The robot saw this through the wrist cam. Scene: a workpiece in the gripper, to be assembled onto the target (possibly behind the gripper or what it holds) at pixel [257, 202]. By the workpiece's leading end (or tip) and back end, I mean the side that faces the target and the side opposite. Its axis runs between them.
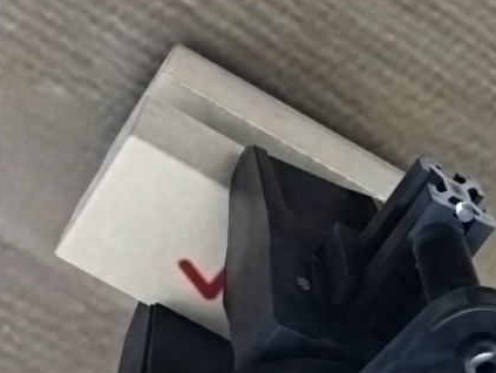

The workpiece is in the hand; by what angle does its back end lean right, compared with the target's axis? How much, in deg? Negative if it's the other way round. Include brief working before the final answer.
Leading end at (250, 228)
10 mm back along its center line: (244, 262)
If it were straight, that would be at (243, 261)
The difference has a component of 0.9 px right
At about 5.63 px/mm, that's 0.9 / 5.63 = 0.2 mm
Its back end leans asin(0.2 / 10) = 1° that way, so its leading end points left
Answer: 1
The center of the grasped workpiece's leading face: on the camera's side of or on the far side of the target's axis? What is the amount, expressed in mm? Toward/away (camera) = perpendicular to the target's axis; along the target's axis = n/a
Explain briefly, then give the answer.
Leading end at (250, 228), target at (257, 202)
Gap along the axis ≈ 12.7 mm
Pushed straight on, it lands at (259, 190)
Its miss has a component of 12.3 px towards the camera
Scale that way ≈ 4.31 px/mm
Offset = 12.3 / 4.31 = 2.9 mm
Answer: camera's side, 2.9 mm
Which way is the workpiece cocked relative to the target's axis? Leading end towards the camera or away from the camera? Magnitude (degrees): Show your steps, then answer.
If it were straight, the workpiece would be seen about 36° from end-on
It's seen about 36° from end-on
Its back end leans 36 - 36 = 0°
Answer: 0 degrees
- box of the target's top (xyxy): [91, 68, 429, 328]
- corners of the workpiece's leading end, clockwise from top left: (147, 90), (430, 250), (347, 355), (76, 206)
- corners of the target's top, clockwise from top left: (160, 68), (429, 223), (349, 328), (91, 182)
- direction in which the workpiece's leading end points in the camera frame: [0.11, -0.33, 0.94]
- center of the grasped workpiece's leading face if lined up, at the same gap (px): (249, 241)
